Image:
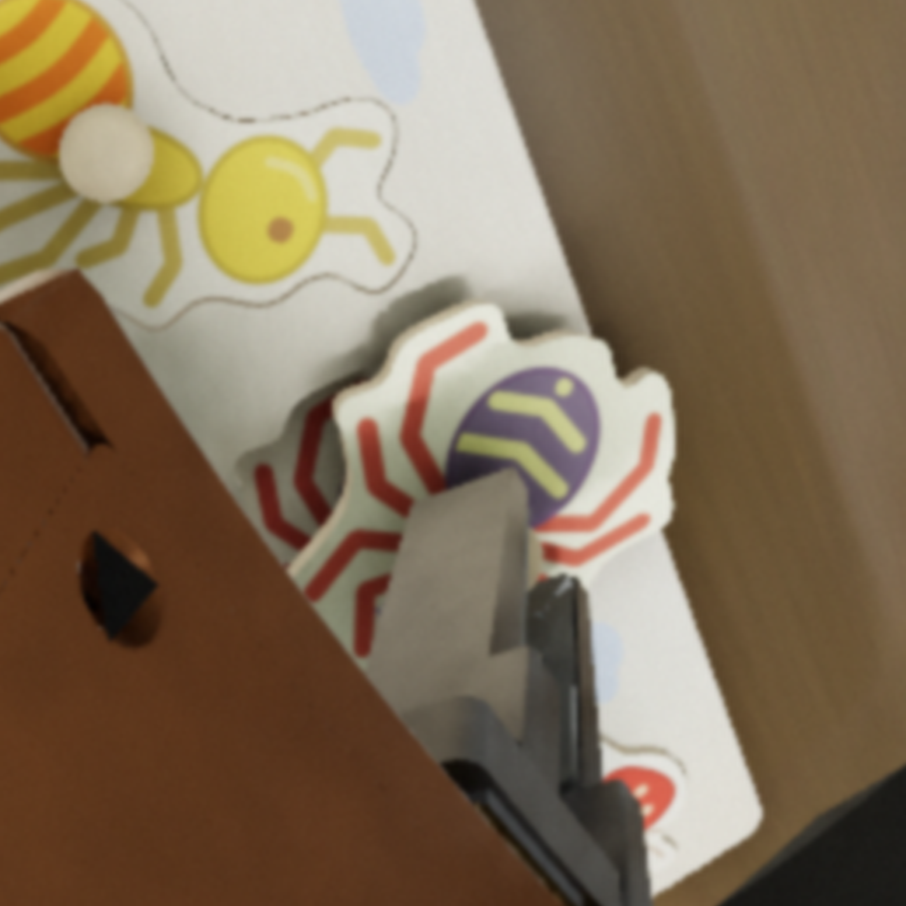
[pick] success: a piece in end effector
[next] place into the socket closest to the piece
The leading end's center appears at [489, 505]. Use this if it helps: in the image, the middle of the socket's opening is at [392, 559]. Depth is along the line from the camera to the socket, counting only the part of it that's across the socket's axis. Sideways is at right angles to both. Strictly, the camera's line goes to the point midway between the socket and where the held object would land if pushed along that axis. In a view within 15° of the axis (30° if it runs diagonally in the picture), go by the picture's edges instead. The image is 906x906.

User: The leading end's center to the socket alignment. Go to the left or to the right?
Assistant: Left
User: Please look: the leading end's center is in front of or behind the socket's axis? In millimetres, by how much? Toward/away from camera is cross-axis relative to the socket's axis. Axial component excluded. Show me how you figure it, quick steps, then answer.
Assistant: Leading end at [489, 505], socket at [392, 559]
Gap along the axis ≈ 10.4 mm
Pushed straight in, it lands at [467, 478]
Its miss has a component of 24.8 px toward the viewer
Scale that way ≈ 5.34 px/mm
Offset = 24.8 / 5.34 = 4.6 mm
=> 4.6 mm in front
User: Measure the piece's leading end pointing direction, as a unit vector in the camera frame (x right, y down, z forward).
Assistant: [-0.43, -0.20, 0.88]
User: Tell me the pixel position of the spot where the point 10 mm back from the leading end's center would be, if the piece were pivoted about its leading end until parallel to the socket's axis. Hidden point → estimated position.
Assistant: [513, 533]
